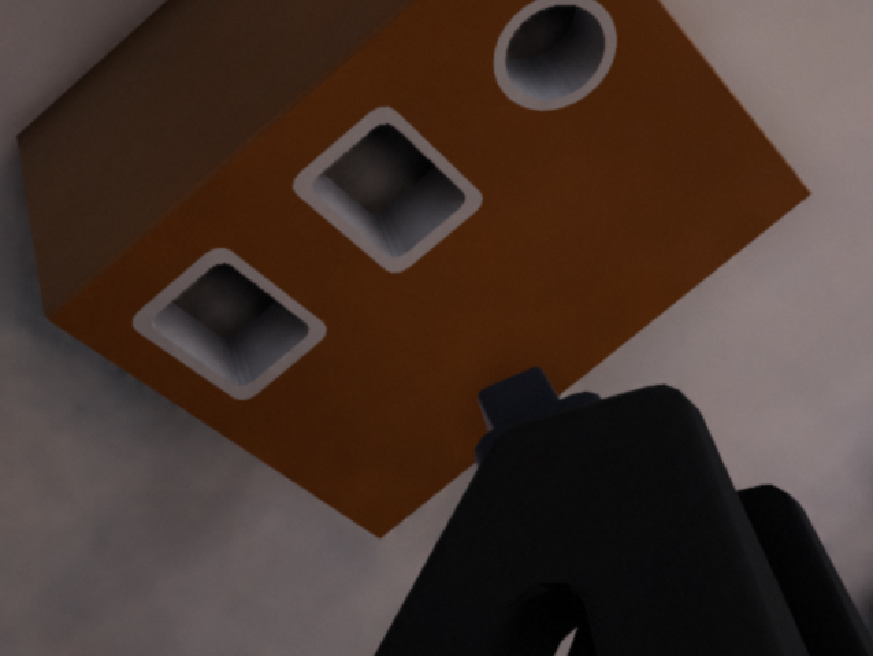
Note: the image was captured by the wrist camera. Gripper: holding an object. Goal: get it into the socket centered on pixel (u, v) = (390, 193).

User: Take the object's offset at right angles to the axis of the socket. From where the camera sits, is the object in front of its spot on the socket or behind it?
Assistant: behind
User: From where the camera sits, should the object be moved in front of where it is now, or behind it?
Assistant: in front
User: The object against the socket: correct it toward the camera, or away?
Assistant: toward the camera
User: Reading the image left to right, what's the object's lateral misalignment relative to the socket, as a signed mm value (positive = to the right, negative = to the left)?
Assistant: +2 mm
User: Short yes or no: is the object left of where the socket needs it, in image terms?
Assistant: No
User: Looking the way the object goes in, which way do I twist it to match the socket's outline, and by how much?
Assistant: Counterclockwise, 24°
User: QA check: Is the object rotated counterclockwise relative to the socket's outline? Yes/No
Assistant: No
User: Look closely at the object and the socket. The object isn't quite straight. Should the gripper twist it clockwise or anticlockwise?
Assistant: anticlockwise
